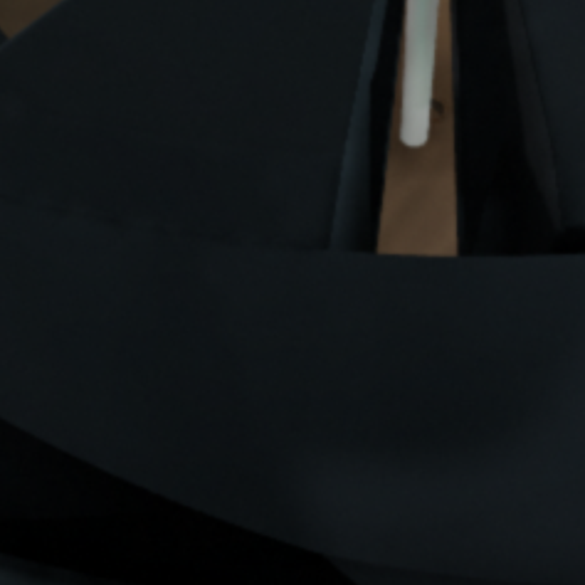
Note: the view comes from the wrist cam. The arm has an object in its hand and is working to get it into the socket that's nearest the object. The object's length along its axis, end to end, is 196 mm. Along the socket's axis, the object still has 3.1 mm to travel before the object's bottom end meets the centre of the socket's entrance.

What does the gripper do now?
Tilt the object's upper end 7.8° to the right and 4.4° nearer to the camera, pivoting on its leading end. Shift the object 1.1 mm to the right and 8.5 mm further from the camera. Then guide it straight in.
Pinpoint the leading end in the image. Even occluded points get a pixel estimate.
x=413, y=137
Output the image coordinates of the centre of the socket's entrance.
x=431, y=108
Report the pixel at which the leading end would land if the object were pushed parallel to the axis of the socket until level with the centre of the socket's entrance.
x=411, y=143
